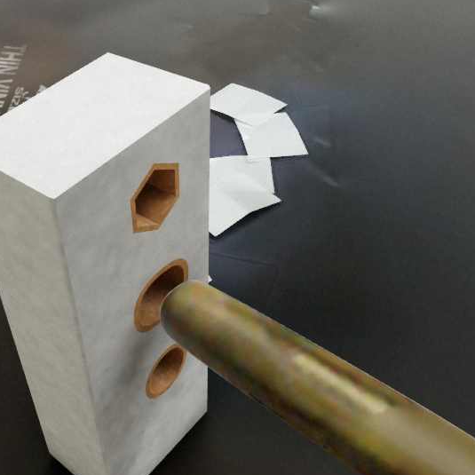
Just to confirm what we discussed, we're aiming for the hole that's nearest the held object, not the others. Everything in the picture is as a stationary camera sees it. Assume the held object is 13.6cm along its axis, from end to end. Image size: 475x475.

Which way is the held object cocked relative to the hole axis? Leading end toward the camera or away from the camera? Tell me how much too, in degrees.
away, 7°
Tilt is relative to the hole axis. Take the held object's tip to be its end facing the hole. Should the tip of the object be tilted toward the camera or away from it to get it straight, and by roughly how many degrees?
Toward the camera, 7°
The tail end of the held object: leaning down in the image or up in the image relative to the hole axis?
down
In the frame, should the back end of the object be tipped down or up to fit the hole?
up
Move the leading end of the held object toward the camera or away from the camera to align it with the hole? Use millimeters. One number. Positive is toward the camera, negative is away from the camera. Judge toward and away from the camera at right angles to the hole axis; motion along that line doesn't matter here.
-1.8
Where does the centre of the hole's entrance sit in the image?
(162, 295)
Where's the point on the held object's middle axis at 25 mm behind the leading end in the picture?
(283, 371)
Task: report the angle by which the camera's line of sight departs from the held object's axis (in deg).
57°
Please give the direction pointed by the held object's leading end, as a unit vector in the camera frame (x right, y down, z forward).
[-0.62, -0.40, 0.67]
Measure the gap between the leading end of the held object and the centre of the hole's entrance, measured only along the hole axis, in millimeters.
4.1 mm
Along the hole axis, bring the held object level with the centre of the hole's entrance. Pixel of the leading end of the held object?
(158, 292)
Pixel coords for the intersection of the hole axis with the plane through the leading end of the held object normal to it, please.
(178, 305)
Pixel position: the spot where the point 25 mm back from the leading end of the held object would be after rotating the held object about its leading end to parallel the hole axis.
(290, 370)
